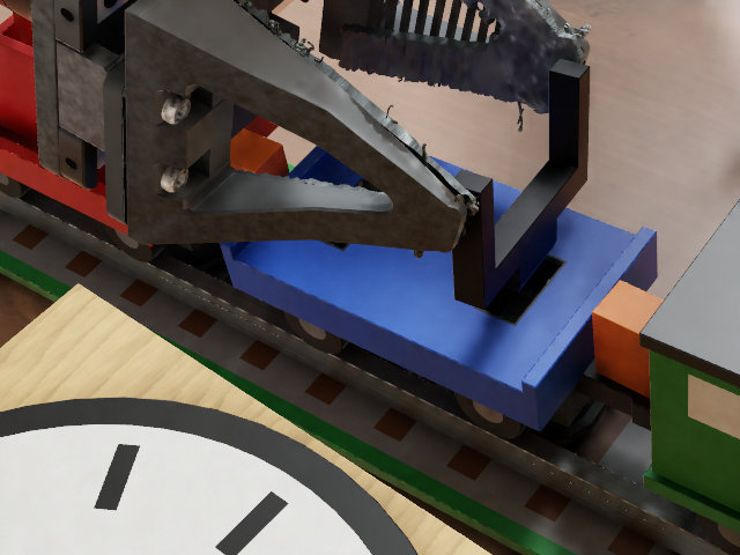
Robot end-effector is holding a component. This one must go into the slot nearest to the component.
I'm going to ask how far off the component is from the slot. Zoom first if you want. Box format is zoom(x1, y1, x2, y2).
zoom(400, 30, 710, 340)
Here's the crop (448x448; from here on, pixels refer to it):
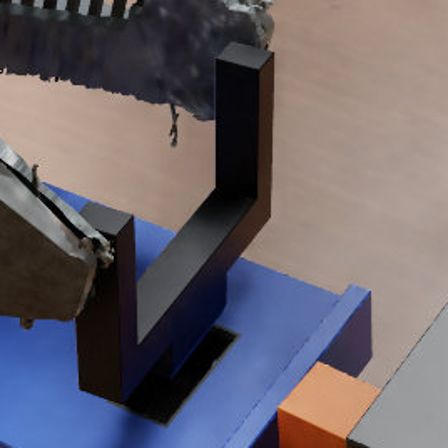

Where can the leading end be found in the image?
(179, 341)

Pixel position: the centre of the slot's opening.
(174, 368)

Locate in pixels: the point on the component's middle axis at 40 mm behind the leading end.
(176, 148)

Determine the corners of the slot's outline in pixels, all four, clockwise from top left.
(184, 316), (233, 336), (164, 421), (115, 400)

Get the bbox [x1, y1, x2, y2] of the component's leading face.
[132, 302, 224, 382]

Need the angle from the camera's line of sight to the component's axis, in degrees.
49 deg

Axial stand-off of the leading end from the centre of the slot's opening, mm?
4 mm

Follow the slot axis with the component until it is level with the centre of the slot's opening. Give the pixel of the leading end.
(181, 357)

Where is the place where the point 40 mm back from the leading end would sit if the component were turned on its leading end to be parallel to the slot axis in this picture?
(159, 166)

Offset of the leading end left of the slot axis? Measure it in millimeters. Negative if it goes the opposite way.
-1

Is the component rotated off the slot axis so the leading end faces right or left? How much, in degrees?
Left, 4 deg

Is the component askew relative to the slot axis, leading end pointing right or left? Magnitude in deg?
Left, 4 deg

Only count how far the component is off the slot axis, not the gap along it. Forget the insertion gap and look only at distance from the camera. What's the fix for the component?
Move it toward the camera.

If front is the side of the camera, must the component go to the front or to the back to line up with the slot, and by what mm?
To the front, 2 mm.

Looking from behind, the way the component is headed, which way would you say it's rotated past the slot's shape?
Counterclockwise.

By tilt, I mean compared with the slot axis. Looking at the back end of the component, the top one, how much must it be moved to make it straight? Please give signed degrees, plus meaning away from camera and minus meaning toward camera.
-6°

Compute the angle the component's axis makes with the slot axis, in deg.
7 deg
